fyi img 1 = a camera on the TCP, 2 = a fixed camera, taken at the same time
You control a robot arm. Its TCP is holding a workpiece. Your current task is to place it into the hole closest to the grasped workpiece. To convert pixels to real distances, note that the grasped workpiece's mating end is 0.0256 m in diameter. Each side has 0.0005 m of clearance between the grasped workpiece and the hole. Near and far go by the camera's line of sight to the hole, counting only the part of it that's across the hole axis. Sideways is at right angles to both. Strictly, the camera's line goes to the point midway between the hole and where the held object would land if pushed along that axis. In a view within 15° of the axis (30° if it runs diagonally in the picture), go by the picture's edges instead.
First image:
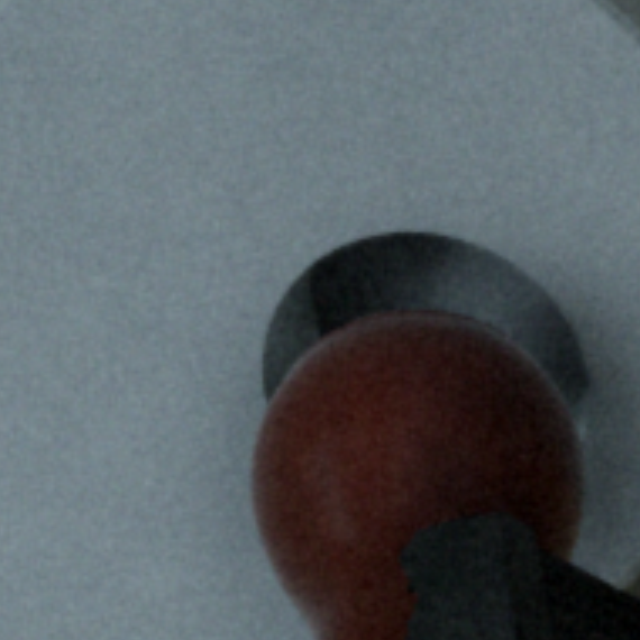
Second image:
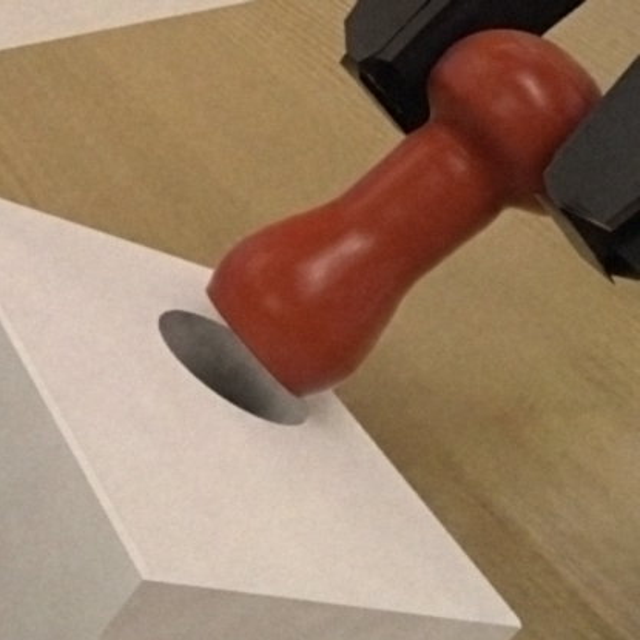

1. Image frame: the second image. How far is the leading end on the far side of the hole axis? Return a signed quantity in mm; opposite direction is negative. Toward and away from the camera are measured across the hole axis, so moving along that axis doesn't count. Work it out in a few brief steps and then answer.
The second image: leading end at (251, 344), hole at (234, 365)
The first image: leading end at (412, 414), hole at (424, 388)
Let g be the gap along the axis, d the offset away from the second image's camera, and s the offset to the right in the second image
s ≈ 0.2 mm
In the second image it looks 4.0 mm out along the axis: 0.94 g + 0.34 d = 4.0
In the first image it looks 0.0 mm across the axis (right is positive): 0.92 d + 0.4 s = 0.0
Solving: g = 4.3 mm, d = -0.1 mm
Answer: -0.1

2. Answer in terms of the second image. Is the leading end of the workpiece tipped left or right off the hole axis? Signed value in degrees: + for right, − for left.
-14

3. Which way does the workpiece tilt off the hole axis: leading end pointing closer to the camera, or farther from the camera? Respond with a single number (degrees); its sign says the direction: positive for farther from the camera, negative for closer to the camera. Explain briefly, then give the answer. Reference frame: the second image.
If it were straight, the workpiece would be seen about 71° from end-on
It's seen about 85° from end-on
Its tail end leans 85 - 71 = 14° farther from the camera, so its leading end points closer to the camera
Answer: -14
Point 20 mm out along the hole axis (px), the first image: (371, 511)
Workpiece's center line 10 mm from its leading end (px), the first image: (419, 502)
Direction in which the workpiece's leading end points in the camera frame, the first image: [-0.06, -0.75, 0.66]
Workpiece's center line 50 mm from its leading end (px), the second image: (530, 112)
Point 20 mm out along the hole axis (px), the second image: (312, 258)
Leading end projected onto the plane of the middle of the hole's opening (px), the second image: (234, 366)
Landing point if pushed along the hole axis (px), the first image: (423, 390)
